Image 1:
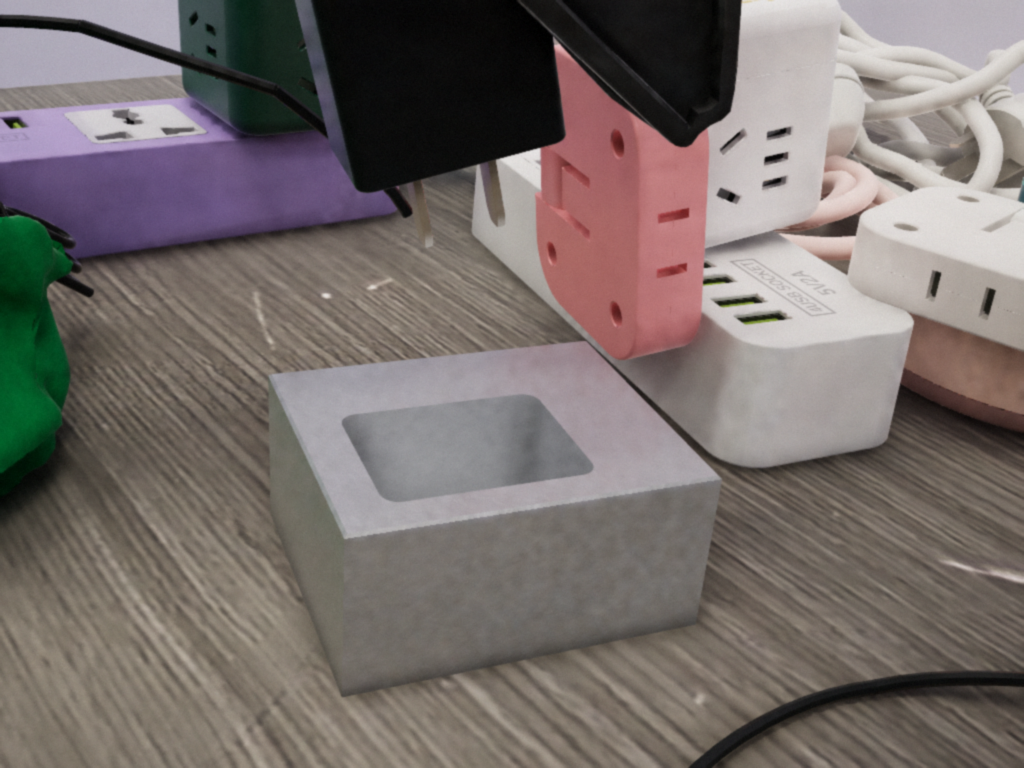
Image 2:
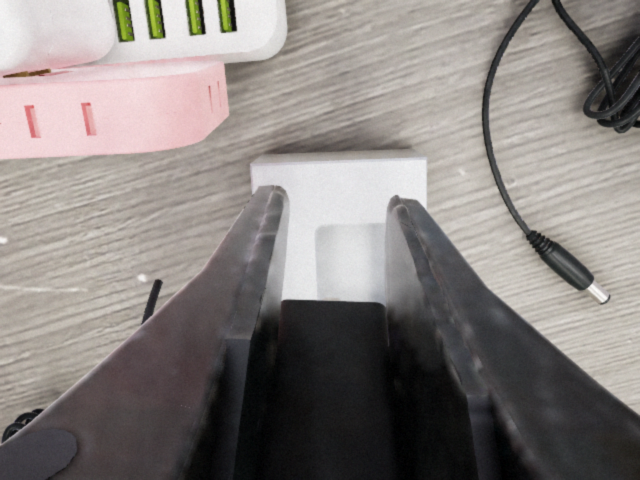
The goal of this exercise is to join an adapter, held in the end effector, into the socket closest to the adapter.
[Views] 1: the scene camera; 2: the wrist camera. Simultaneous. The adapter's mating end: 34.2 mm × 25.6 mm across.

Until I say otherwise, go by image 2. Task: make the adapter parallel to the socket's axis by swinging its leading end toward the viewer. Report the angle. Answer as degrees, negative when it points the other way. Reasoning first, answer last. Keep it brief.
Leading end at [330, 319]
30 mm back along its center line: [329, 399]
If it were straight, that would be at [329, 371]
The difference has a component of 29.4 px away from the viewer
At about 4.16 px/mm, that's 29.4 / 4.16 = 7.1 mm
Its back end leans asin(7.1 / 30) = 14° that way, so its leading end points toward the viewer
Final answer: -14
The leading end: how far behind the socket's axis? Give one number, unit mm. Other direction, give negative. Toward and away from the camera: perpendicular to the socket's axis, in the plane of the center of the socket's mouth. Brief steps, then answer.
Image 2: leading end at [330, 319], socket at [361, 280]
Image 1: leading end at [462, 233], socket at [465, 443]
Let g be the gap along the axis, d the offset away from image 2's camera, and s the offset to the right in image 2
s ≈ -9.7 mm
In image 2 it looks 9.3 mm out along the axis: 0.31 g + 0.95 d + 0.08 s = 9.3
In image 1 it looks 35.2 mm out along the axis: 0.86 g - 0.2 d - 0.46 s = 35.2
Solving: g = 35.5 mm, d = -1.0 mm
Final answer: -1.0
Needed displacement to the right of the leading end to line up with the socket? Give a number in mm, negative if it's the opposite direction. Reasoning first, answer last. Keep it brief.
Leading end at [330, 319], socket at [361, 280]
Gap along the axis ≈ 35.3 mm
Pushed straight in, it lands at [331, 278]
Its miss has a component of 29.4 px to the left
Scale that way ≈ 3.04 px/mm
Offset = 29.4 / 3.04 = 9.7 mm
Final answer: 9.7
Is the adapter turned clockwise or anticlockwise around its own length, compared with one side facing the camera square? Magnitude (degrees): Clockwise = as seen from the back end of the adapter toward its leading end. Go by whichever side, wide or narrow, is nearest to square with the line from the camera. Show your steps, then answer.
Across its leading end, its midline runs from [321, 318] to [340, 319]
Square to the camera, that would run from [321, 318] to [340, 319]
So it's rolled about 0°
Final answer: 0°
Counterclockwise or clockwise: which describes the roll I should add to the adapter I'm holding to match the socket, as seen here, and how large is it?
Counterclockwise, 4°.
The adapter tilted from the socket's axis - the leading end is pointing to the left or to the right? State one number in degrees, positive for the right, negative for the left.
1
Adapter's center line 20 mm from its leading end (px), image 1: [441, 120]
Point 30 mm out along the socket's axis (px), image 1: [476, 285]
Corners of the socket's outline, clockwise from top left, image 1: [337, 416], [533, 392], [600, 472], [384, 504]
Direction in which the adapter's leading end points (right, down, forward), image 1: [0.15, 0.84, 0.52]
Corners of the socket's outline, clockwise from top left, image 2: [313, 224], [406, 221], [406, 332], [318, 335]
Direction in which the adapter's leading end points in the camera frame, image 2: [0.03, -0.46, 0.89]
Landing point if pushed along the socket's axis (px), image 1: [451, 416]
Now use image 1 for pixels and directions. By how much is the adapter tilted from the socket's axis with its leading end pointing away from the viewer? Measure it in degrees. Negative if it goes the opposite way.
4
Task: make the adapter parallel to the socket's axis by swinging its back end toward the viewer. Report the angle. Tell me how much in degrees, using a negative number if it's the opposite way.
-4
